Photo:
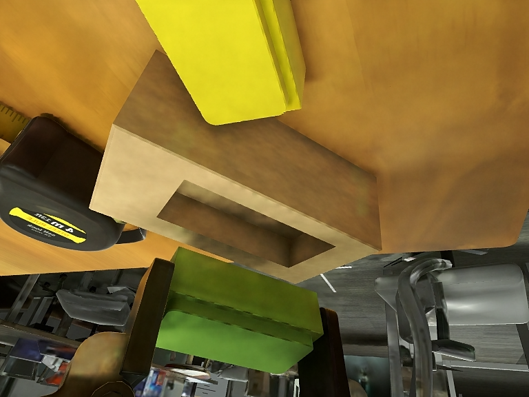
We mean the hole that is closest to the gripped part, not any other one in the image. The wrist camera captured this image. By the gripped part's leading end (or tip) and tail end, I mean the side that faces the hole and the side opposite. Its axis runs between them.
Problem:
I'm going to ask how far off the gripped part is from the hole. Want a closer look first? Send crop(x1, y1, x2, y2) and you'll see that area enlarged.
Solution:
crop(110, 107, 400, 397)
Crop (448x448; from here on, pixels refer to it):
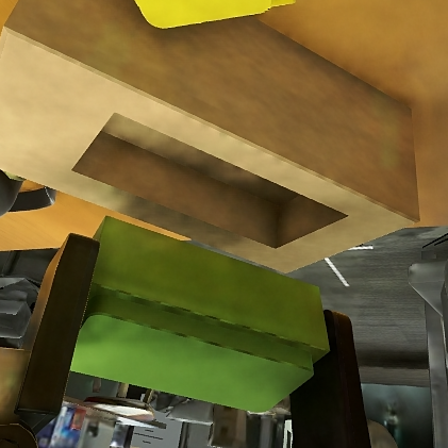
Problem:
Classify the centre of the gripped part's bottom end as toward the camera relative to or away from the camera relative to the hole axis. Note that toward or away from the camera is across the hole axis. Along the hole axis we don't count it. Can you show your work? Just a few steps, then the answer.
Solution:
Leading end at (193, 285), hole at (210, 193)
Gap along the axis ≈ 16.2 mm
Pushed straight in, it lands at (203, 232)
Its miss has a component of 39.5 px away from the camera
Scale that way ≈ 1.57 px/mm
Offset = 39.5 / 1.57 = 25.2 mm
=> Away
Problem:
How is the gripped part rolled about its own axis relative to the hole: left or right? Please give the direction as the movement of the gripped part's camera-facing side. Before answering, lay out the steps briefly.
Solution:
Across its leading end, its midline runs from (83, 251) to (288, 314)
Matched to the hole, that would run from (85, 248) to (285, 317)
So it's rolled about 3° left
=> Left
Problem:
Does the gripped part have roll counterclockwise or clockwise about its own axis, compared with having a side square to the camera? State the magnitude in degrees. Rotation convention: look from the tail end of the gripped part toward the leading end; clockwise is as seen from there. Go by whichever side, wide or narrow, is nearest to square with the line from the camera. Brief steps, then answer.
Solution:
Across its leading end, its midline runs from (83, 251) to (288, 314)
Square to the camera, that would run from (78, 282) to (305, 288)
So it's rolled about 25° clockwise
=> Clockwise, 25°
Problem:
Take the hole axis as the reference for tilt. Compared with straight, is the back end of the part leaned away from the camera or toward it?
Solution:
Toward the camera
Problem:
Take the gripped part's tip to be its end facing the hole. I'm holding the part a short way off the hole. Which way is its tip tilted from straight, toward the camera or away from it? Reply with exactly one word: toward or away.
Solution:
away
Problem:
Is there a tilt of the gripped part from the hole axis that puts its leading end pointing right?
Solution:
No
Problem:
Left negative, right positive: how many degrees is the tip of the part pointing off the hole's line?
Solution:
-7°
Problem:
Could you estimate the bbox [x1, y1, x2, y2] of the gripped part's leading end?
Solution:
[64, 214, 319, 339]
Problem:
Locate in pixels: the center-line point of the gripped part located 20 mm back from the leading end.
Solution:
(190, 353)
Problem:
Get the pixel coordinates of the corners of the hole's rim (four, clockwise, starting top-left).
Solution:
(113, 111), (349, 215), (276, 249), (71, 170)
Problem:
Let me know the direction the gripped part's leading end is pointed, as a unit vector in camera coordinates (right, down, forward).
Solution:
[-0.03, -0.62, 0.78]
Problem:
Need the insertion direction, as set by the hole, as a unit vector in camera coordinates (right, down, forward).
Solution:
[0.13, -0.82, 0.56]
